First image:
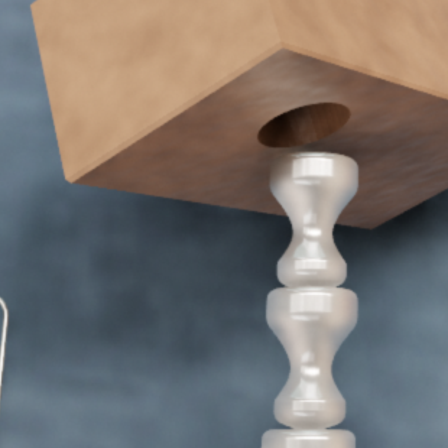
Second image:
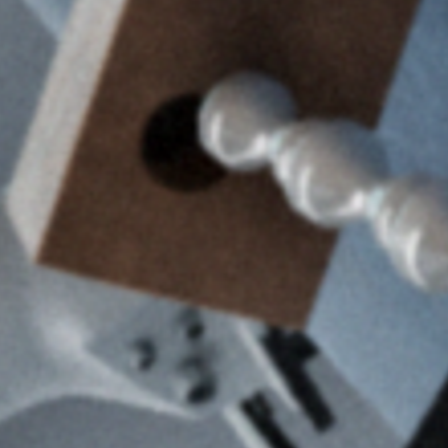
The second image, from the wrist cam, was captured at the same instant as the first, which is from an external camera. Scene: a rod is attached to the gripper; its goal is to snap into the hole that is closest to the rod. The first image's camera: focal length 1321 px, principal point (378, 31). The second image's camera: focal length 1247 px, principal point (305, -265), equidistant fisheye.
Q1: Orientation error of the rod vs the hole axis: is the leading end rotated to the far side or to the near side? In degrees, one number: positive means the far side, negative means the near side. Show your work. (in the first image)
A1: If it were straight, the rod would be seen about 69° from end-on
It's seen about 78° from end-on
Its rear end leans 78 - 69 = 9° to the far side, so its leading end points to the near side
Final answer: -9
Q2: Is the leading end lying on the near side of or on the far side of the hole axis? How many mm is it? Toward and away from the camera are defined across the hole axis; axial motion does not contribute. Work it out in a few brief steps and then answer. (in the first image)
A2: The first image: leading end at (314, 159), hole at (304, 125)
The second image: leading end at (236, 114), hole at (190, 143)
Let g be the gap along the axis, d the offset away from the first image's camera, and s the offset to the right in the first image
s ≈ 0.0 mm
In the first image it looks 4.4 mm out along the axis: 0.92 g + 0.39 d = 4.4
In the second image it looks -5.8 mm across the axis (down is positive): -0.98 d - 0.19 s = -5.8
Solving: g = 2.3 mm, d = 5.9 mm
Final answer: 5.9 mm to the far side
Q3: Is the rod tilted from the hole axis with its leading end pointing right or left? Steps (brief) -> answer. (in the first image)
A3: Leading end at (314, 159)
30 mm back along its center line: (308, 411)
If it were straight, that would be at (383, 395)
The difference has a component of 77.7 px left
At about 8.7 px/mm, that's 77.7 / 8.7 = 8.9 mm
Its rear end leans asin(8.9 / 30) = 17° that way, so its leading end points right
Final answer: right
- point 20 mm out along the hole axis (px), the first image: (349, 281)
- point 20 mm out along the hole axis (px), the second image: (246, 189)
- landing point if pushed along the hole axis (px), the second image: (230, 110)
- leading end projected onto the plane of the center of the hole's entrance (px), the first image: (309, 143)
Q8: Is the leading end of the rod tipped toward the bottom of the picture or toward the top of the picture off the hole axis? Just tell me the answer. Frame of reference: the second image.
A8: up
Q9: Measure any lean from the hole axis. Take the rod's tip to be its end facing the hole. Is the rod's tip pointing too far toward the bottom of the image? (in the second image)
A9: No
